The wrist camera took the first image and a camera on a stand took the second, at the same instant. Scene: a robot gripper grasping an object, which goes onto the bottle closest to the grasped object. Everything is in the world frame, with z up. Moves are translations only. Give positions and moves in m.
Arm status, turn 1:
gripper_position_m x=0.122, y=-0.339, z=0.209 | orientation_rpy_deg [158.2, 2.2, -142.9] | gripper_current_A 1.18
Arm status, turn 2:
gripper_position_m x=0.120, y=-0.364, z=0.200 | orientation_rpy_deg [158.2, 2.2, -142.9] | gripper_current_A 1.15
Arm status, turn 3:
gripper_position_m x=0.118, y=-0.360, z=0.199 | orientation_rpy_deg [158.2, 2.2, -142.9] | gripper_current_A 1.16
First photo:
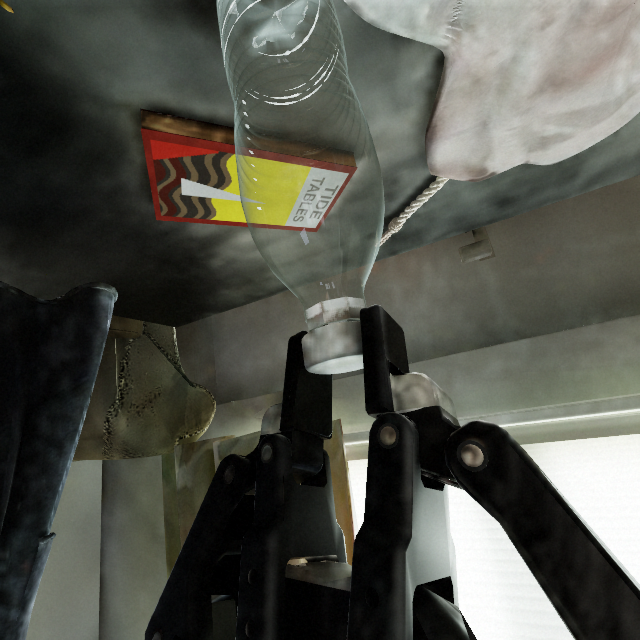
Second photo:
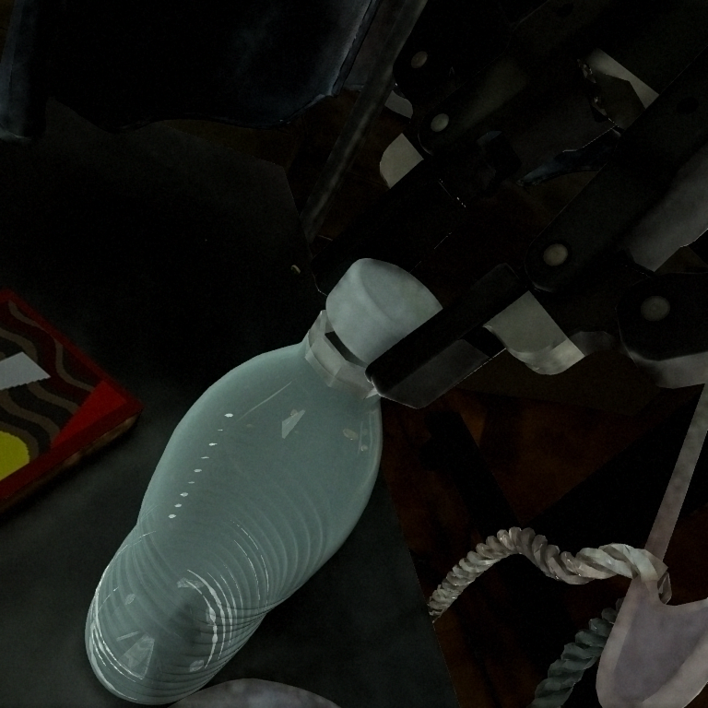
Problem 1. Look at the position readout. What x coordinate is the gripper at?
0.118
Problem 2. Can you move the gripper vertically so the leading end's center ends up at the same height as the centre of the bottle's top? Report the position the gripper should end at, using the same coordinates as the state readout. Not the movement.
x=0.118, y=-0.360, z=0.196
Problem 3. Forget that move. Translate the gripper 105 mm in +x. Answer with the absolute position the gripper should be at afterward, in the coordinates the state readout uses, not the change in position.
x=0.223, y=-0.360, z=0.199
